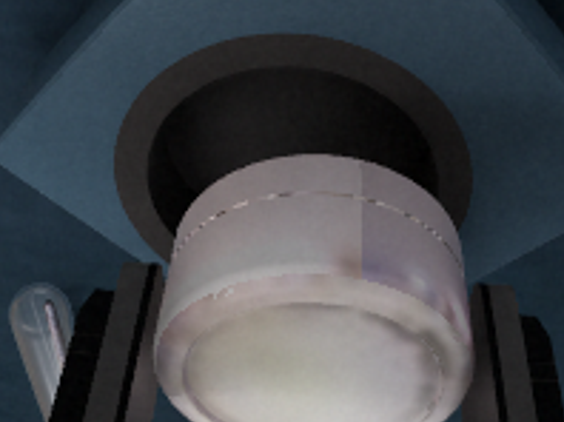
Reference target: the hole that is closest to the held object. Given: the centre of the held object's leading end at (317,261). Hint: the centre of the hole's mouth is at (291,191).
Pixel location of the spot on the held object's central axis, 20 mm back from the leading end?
(314,337)
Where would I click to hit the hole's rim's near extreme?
(298,66)
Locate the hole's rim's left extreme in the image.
(147,180)
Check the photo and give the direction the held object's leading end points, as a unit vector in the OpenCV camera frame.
[0.07, -0.74, 0.67]
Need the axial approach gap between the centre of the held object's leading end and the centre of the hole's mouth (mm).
15 mm
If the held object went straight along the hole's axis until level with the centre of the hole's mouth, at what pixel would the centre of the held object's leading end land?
(320,212)
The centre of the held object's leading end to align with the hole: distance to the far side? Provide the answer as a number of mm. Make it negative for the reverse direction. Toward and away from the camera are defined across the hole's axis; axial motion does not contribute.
-6
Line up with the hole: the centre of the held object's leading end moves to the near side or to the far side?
Near side
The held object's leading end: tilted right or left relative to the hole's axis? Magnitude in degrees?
Left, 1.0°
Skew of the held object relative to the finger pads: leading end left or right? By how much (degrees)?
Right, 0.4°
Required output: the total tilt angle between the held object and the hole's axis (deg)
1.0°
